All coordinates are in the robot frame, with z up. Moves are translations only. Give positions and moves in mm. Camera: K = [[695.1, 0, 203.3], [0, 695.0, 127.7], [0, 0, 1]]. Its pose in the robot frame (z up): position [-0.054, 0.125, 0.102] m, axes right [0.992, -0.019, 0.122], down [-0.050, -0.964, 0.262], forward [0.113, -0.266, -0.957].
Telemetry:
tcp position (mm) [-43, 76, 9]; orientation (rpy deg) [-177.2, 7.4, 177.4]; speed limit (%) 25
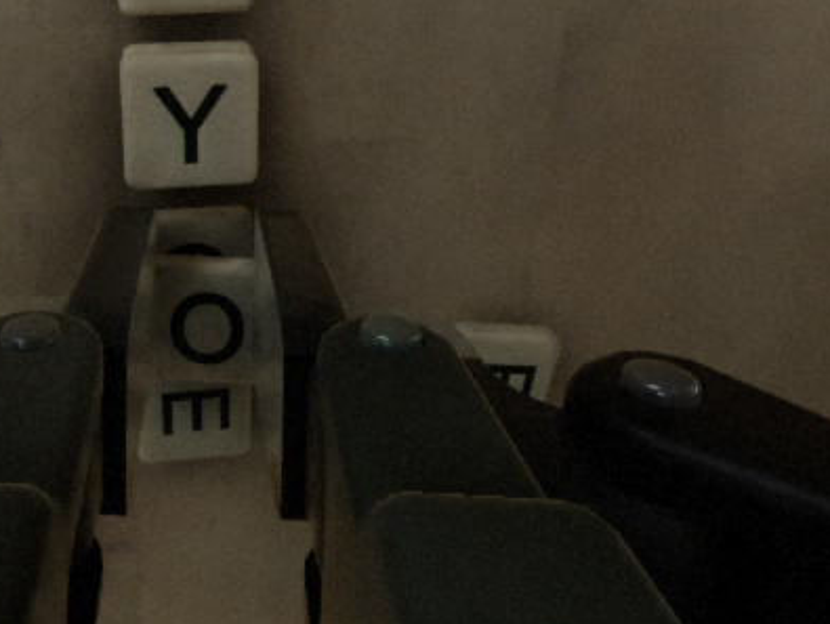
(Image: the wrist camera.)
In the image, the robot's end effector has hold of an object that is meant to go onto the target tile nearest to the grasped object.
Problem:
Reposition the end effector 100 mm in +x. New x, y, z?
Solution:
[57, 76, 9]
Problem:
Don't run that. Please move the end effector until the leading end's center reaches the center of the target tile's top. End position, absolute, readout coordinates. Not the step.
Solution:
[-45, 81, 6]
